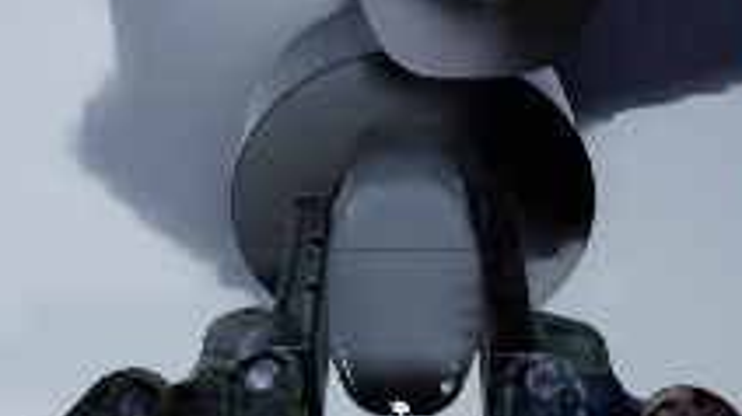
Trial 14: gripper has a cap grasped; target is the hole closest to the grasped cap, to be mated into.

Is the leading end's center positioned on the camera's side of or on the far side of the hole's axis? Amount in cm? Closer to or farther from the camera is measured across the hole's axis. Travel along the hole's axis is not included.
far side, 0.4 cm

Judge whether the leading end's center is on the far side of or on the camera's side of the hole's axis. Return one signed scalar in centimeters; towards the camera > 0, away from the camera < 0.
-0.4

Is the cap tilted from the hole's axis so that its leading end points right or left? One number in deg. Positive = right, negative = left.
0

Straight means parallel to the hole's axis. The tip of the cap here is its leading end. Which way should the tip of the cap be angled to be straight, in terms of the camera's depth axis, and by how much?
Toward the camera, 17°

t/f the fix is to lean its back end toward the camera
false

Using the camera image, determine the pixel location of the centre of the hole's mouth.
[411, 216]

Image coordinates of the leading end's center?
[402, 258]

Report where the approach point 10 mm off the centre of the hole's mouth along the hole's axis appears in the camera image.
[412, 244]

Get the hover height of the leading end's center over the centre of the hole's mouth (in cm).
1.0 cm

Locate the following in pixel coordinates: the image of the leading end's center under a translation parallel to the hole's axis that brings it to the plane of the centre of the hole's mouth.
[401, 230]
